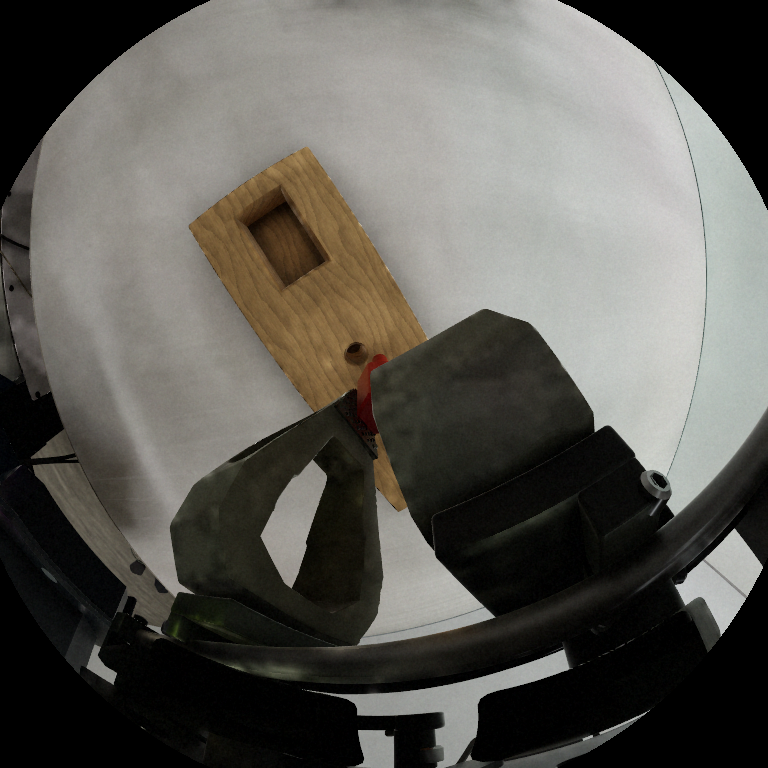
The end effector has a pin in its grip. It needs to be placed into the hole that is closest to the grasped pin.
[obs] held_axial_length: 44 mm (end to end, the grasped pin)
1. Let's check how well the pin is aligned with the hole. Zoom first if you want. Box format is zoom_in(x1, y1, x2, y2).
zoom_in(320, 300, 430, 410)
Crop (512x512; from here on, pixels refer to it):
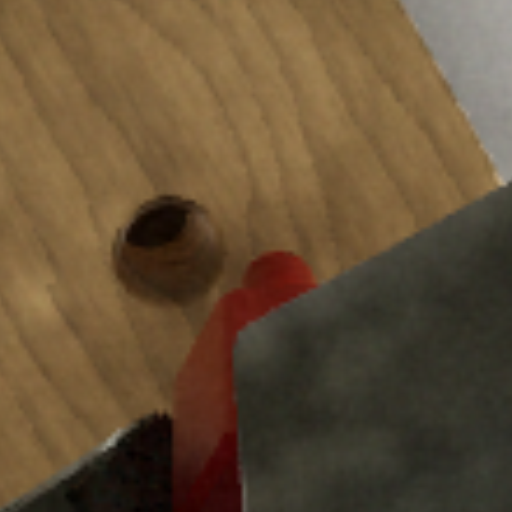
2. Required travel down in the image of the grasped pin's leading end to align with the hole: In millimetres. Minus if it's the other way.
-1.1
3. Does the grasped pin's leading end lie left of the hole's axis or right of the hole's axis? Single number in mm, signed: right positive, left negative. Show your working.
Leading end at (275, 264), hole at (169, 253)
Gap along the axis ≈ 1.7 mm
Pushed straight in, it lands at (272, 260)
Its miss has a component of 102.8 px right
Scale that way ≈ 10.28 px/mm
Offset = 102.8 / 10.28 = 10.0 mm
=> 10.0
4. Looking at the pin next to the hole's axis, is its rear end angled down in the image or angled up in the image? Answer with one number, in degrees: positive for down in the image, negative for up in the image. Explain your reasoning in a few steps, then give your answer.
Leading end at (275, 264)
10 mm back along its center line: (281, 310)
If it were straight, that would be at (294, 289)
The difference has a component of 21.0 px down in the image
At about 10.85 px/mm, that's 21.0 / 10.85 = 1.9 mm
Its rear end leans asin(1.9 / 10) = 11° that way, so its leading end points up in the image
=> 11
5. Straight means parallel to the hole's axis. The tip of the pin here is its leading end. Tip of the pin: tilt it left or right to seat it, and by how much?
Left by 7°
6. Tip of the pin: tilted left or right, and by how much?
Right by 7°
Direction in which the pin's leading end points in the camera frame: [-0.07, -0.49, 0.87]
